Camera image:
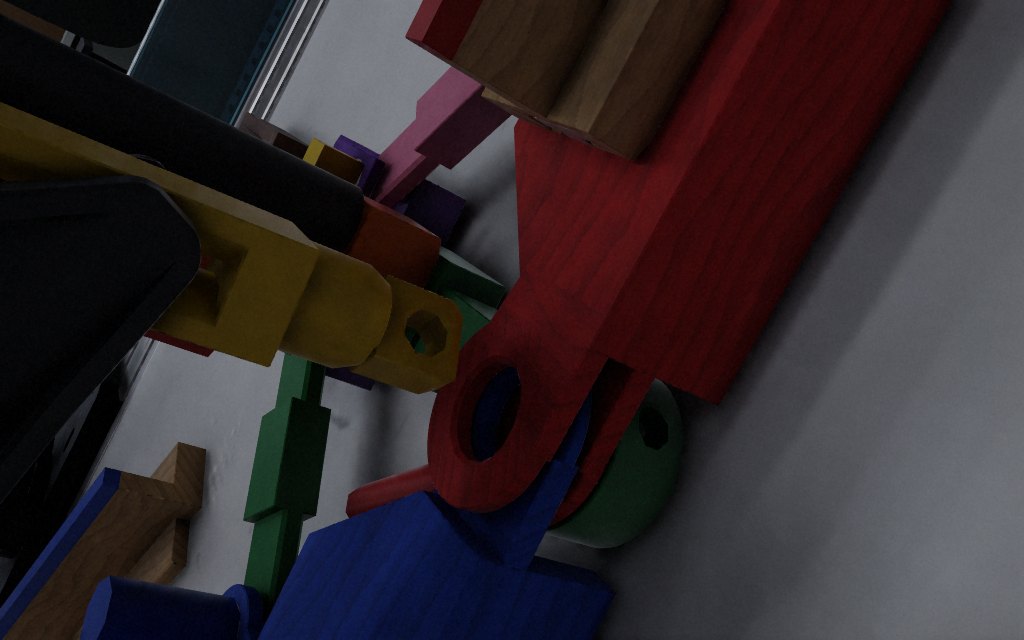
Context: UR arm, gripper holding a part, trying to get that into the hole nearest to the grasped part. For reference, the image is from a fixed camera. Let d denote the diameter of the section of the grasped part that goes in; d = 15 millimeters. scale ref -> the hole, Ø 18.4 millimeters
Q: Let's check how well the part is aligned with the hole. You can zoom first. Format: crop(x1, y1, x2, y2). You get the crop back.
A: crop(150, 120, 610, 580)
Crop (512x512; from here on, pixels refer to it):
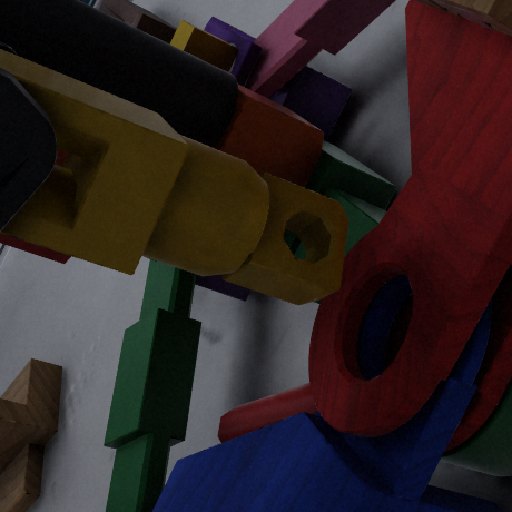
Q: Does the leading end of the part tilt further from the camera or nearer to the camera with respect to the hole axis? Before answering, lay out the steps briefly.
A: Leading end at (335, 259)
30 mm back along its center line: (155, 193)
If it were straight, that would be at (161, 191)
The difference has a component of 5.4 px further from the camera
At about 2.45 px/mm, that's 5.4 / 2.45 = 2.2 mm
Its tail end leans asin(2.2 / 30) = 4° that way, so its leading end points nearer to the camera
So: nearer
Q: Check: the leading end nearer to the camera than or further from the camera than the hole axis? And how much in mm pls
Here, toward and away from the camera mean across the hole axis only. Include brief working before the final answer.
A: Leading end at (335, 259), hole at (372, 321)
Gap along the axis ≈ 9.8 mm
Pushed straight in, it lands at (384, 278)
Its miss has a component of 3.7 px further from the camera
Scale that way ≈ 3.42 px/mm
Offset = 3.7 / 3.42 = 1.1 mm
So: further, 1.1 mm
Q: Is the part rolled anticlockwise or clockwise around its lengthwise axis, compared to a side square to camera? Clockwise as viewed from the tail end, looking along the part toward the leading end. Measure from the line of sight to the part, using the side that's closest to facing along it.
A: anticlockwise
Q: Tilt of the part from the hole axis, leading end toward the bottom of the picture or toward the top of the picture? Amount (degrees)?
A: up, 1°
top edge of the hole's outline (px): (393, 265)
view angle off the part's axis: 64°
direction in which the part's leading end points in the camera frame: [0.81, 0.33, 0.48]
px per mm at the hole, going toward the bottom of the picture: 6.3
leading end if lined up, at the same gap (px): (322, 303)
